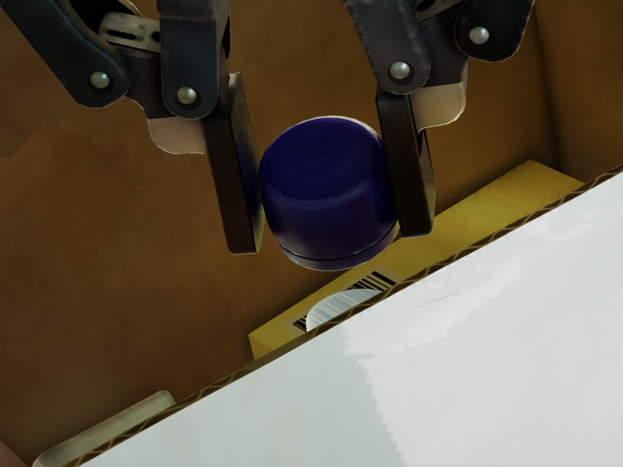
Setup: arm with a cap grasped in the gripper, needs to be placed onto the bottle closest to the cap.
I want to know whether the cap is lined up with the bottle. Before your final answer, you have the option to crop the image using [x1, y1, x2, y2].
[240, 100, 600, 460]
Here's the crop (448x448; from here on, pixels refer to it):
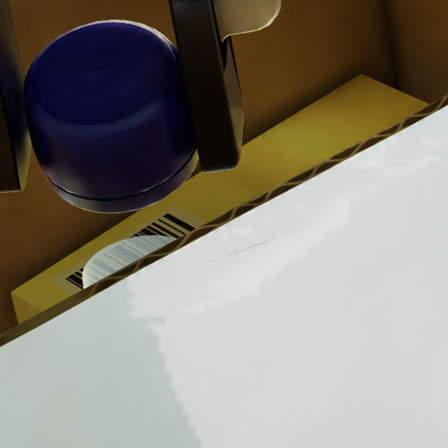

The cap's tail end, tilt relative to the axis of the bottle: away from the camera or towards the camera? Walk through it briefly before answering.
If it were straight, the cap would be seen about 58° from end-on
It's seen about 43° from end-on
Its tail end leans 58 - 43 = 15° towards the camera, so its lower end points away from the camera
Answer: towards

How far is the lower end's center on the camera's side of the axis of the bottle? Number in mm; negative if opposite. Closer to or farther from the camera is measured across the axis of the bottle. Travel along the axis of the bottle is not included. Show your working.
Lower end at (123, 153), bottle at (139, 268)
Gap along the axis ≈ 31.5 mm
Pushed straight on, it lands at (151, 289)
Its miss has a component of 22.6 px towards the camera
Scale that way ≈ 2.97 px/mm
Offset = 22.6 / 2.97 = 7.6 mm
Answer: 7.6

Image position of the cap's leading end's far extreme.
(110, 97)

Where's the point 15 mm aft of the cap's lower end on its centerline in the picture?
(107, 99)

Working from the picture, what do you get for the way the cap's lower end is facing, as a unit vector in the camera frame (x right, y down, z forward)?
[0.20, 0.65, 0.73]

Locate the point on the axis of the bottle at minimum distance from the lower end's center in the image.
(112, 134)
